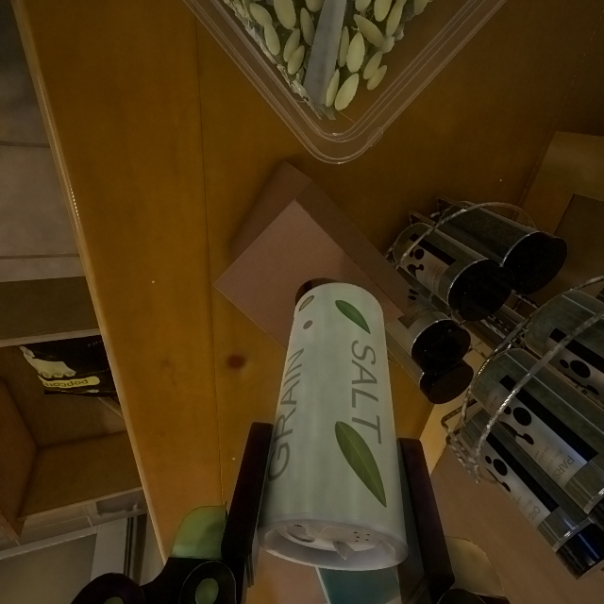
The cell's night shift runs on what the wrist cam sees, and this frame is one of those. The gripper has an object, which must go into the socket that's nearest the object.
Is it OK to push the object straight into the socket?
Not yet. Tilt the object's back end 12 degrees left, pivoting on its leading end. Shift the object 6.5 mm left and 27.0 mm away from the camera. Then push it straight in.
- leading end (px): [338, 315]
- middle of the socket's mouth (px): [327, 307]
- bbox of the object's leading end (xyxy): [295, 281, 382, 344]
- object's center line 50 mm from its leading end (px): [334, 410]
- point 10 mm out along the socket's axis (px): [323, 317]
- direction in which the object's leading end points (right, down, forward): [0.11, -0.64, 0.76]
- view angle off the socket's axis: 39 degrees
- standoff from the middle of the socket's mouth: 35.7 mm
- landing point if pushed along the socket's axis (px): [352, 276]
